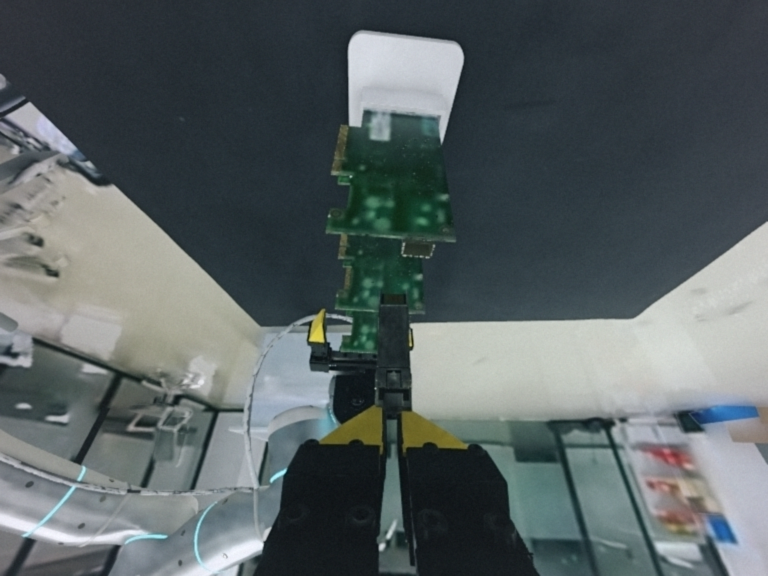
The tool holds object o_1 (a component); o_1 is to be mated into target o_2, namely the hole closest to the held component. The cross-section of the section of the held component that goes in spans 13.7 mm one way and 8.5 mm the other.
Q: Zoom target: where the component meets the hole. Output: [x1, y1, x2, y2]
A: [290, 210, 510, 430]
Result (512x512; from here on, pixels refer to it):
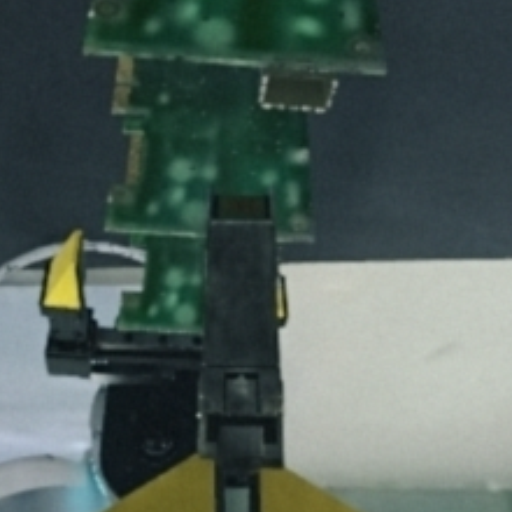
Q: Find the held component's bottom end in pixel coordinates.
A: (241, 191)
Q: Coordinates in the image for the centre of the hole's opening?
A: (297, 92)
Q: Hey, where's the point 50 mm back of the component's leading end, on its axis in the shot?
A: (241, 436)
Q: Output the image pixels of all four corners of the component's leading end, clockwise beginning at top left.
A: (207, 179), (275, 179), (274, 203), (210, 203)
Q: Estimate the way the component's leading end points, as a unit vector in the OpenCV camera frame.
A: [0.02, -0.79, 0.61]
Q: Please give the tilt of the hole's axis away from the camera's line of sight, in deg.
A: 49°
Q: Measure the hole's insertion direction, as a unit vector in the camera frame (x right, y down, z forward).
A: [0.03, -0.83, 0.55]
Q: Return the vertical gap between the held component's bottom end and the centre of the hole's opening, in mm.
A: 19.9 mm
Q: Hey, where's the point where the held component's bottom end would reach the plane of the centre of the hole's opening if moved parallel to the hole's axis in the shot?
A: (242, 117)
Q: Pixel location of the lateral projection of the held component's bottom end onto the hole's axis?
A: (301, 169)
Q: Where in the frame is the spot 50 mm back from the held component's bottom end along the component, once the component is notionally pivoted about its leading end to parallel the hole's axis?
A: (239, 442)
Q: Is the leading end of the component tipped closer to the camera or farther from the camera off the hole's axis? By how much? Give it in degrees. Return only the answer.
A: Farther, 4°
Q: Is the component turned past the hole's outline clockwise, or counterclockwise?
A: counterclockwise
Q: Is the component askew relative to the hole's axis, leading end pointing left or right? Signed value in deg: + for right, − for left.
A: -1
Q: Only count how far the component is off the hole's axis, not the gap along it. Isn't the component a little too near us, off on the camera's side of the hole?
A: No
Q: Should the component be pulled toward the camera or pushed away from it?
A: pulled
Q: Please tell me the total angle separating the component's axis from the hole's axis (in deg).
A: 4°
